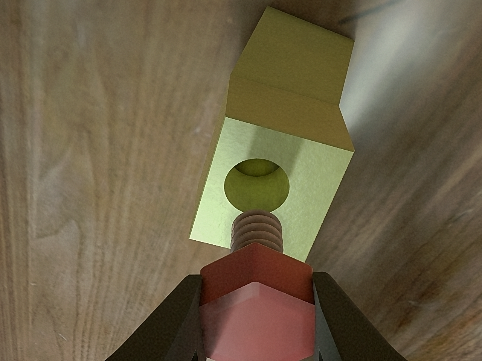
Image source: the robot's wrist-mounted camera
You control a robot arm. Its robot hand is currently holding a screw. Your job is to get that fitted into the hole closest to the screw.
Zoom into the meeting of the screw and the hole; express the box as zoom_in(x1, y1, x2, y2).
zoom_in(120, 81, 400, 361)
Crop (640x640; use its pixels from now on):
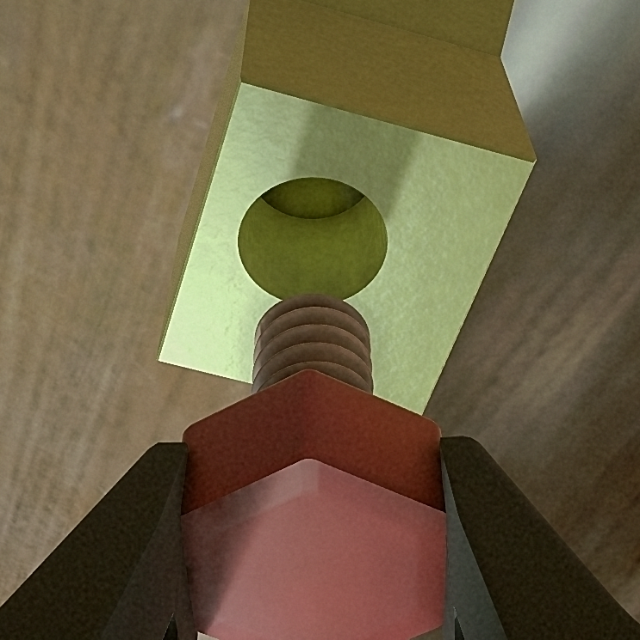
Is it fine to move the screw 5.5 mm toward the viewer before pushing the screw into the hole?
Yes. It's already straight, so go ahead.
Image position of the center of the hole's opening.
[312, 243]
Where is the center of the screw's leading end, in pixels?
[312, 335]
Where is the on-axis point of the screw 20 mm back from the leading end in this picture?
[312, 464]
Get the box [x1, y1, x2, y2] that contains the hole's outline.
[237, 177, 387, 305]
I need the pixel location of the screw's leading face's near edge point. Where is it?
[312, 287]
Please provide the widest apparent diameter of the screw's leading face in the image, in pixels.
115
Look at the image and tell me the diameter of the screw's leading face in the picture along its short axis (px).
92
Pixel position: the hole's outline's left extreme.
[237, 243]
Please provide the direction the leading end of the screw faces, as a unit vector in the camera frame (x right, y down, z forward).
[0.02, -0.52, 0.85]
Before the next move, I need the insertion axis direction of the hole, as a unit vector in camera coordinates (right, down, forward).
[0.02, -0.50, 0.87]
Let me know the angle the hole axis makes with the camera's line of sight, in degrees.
30.8
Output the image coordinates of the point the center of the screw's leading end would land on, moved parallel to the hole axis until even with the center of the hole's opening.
[312, 285]
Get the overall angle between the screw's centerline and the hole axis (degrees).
1.3
